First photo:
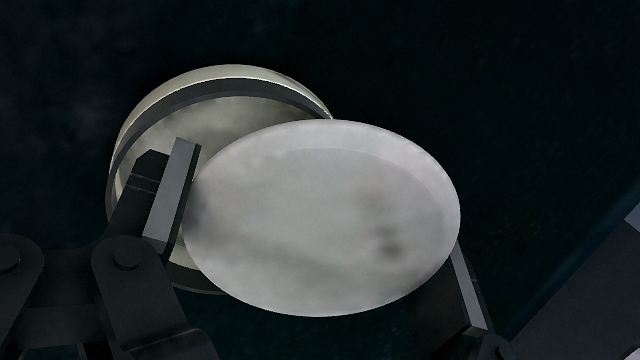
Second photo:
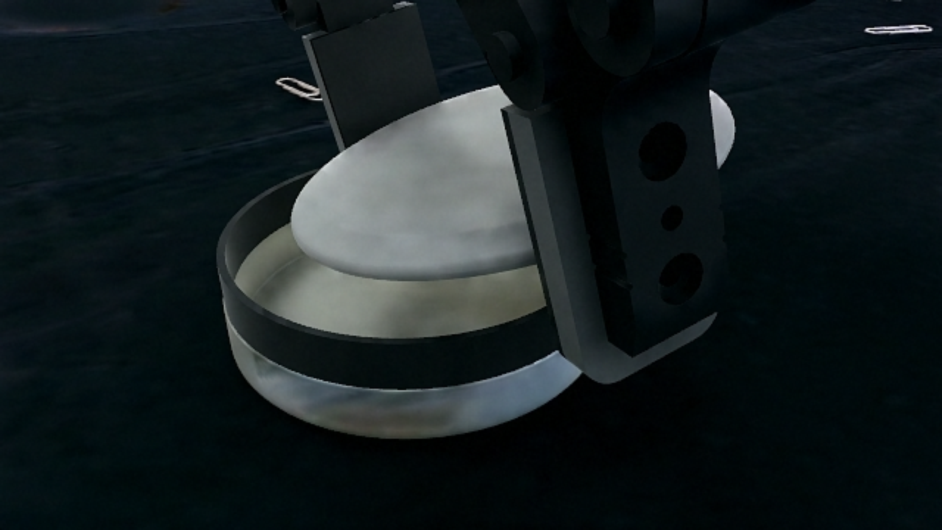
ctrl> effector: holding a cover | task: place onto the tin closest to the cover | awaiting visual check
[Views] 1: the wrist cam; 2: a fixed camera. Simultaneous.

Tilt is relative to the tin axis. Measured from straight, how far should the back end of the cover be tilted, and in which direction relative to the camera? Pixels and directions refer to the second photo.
3°, toward the camera
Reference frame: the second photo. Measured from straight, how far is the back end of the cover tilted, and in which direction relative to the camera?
3°, away from the camera
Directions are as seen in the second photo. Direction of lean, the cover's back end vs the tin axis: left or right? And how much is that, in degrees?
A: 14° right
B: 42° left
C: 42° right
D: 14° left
D
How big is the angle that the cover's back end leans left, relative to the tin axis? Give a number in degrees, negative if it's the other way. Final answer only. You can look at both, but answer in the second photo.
14
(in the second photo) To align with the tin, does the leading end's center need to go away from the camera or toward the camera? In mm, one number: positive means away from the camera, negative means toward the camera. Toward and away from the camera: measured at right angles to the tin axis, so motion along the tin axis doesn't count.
11.6
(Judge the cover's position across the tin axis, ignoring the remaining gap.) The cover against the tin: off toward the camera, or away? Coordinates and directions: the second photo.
toward the camera
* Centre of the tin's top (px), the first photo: [240, 206]
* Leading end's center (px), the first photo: [321, 232]
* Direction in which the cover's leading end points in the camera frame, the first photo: [-0.02, -0.65, 0.76]
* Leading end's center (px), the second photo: [506, 165]
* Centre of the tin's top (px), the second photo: [414, 229]
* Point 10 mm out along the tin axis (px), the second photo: [411, 182]
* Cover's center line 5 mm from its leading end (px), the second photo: [499, 138]
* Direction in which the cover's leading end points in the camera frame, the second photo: [0.24, 0.85, 0.46]
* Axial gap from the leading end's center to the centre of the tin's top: 18.1 mm
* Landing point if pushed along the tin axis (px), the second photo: [504, 259]
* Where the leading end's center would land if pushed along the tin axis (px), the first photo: [307, 193]
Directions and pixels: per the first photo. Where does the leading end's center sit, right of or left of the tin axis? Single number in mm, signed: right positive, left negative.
20.2
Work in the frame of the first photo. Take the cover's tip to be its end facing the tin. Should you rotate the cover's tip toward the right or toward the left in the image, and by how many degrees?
Toward the left, 13°
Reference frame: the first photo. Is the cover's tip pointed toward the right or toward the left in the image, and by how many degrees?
Toward the right, 13°
